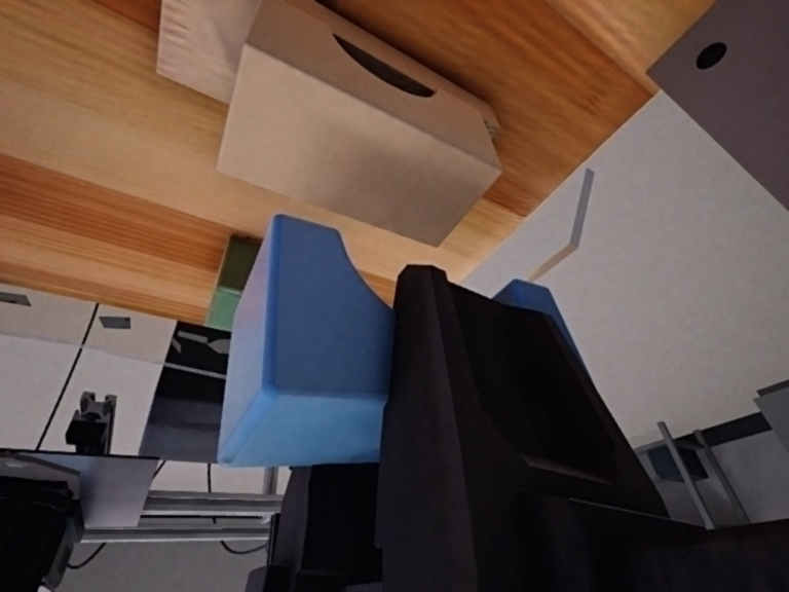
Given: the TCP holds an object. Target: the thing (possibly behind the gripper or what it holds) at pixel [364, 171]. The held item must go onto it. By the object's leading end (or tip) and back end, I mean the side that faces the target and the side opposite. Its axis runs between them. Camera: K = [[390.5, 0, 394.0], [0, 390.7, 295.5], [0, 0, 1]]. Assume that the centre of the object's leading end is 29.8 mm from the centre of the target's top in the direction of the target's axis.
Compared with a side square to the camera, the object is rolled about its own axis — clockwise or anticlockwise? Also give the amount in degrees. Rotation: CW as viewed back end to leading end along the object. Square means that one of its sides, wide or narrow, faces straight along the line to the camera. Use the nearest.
Clockwise, 36°
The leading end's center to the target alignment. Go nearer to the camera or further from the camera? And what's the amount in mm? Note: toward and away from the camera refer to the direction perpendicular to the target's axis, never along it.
Nearer, 10.5 mm
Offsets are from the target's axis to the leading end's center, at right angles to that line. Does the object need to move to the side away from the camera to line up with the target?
No
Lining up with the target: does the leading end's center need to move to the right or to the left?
Left
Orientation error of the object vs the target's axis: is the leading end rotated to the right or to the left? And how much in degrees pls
Left, 4°
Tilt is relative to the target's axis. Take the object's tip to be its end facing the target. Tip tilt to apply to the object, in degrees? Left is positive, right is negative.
-4°
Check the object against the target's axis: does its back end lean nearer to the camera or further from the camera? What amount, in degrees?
Further, 2°
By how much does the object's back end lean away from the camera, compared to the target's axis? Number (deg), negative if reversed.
+2
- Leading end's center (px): (400, 298)
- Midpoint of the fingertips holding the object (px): (411, 340)
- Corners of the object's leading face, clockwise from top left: (273, 207), (550, 285), (470, 347), (233, 312)
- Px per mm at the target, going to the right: 4.3
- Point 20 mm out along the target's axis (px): (367, 230)
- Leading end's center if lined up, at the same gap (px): (368, 266)
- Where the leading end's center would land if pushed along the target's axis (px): (390, 205)
